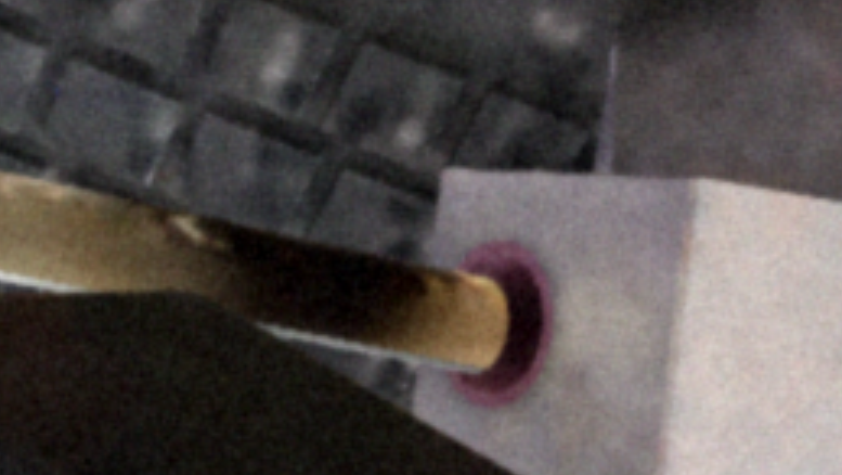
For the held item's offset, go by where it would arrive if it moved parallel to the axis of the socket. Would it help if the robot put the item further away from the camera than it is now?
Yes

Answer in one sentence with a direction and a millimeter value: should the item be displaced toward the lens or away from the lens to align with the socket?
It should be displaced 2.9 mm away from the lens.

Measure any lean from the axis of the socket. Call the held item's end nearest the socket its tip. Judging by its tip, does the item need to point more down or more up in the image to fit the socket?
up

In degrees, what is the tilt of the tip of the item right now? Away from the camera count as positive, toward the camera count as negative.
-3°

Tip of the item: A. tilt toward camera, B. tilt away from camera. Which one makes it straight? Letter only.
B

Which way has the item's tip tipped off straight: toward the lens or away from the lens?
Toward the lens, by 3°.
